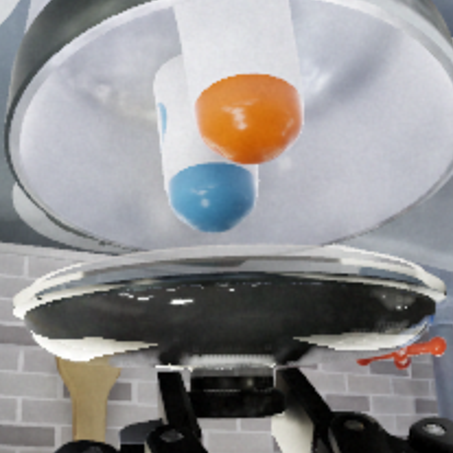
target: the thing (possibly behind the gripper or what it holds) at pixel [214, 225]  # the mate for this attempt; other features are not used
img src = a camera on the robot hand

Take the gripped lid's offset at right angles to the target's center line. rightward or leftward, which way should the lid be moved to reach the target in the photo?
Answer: leftward
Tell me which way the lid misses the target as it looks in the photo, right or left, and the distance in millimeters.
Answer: Right, 2.9 millimeters
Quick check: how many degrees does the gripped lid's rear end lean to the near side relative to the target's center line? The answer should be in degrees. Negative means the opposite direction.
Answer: -11.1
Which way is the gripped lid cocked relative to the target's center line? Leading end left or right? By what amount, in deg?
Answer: right, 1.5°
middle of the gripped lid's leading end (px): [229, 293]
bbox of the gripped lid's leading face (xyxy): [29, 244, 427, 319]
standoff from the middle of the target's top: 23.3 mm
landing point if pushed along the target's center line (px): [224, 222]
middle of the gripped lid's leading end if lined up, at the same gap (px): [219, 296]
